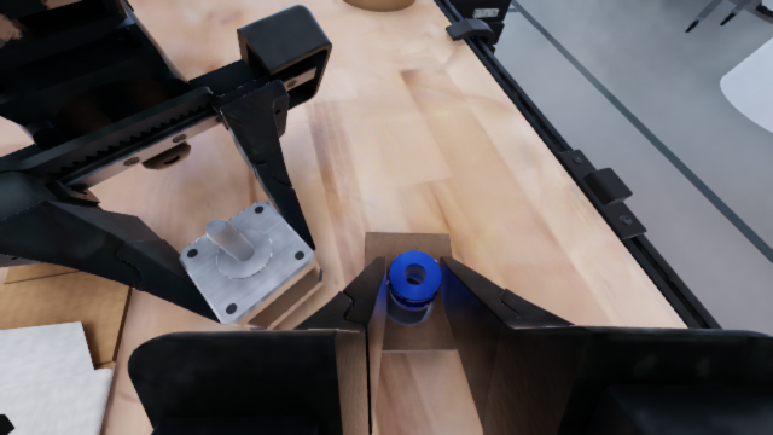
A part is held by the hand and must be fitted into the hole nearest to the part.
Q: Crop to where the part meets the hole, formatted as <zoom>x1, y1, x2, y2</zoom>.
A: <zoom>350, 240, 480, 370</zoom>
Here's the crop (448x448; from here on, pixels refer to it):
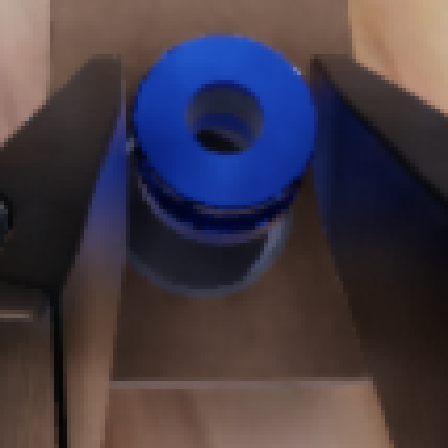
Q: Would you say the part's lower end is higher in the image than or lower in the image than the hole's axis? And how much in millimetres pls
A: higher, 2.3 mm
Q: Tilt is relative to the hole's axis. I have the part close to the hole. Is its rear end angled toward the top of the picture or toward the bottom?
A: Top
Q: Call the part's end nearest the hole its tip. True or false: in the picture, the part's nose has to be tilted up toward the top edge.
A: True
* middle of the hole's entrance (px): (198, 194)
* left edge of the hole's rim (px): (111, 192)
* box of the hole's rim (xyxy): [111, 109, 284, 287]
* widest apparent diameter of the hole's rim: 182 px
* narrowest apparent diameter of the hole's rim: 170 px
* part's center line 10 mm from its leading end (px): (222, 130)
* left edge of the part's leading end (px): (135, 162)
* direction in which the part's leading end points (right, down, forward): [0.03, 0.57, 0.82]
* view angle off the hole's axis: 15°
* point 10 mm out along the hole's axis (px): (211, 176)
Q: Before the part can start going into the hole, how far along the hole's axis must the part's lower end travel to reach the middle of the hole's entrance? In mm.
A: Hard to tell from nearly end-on: about 1 to 14 mm. A look from the side would help.
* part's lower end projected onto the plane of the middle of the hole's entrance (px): (207, 176)
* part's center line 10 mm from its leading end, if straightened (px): (233, 138)
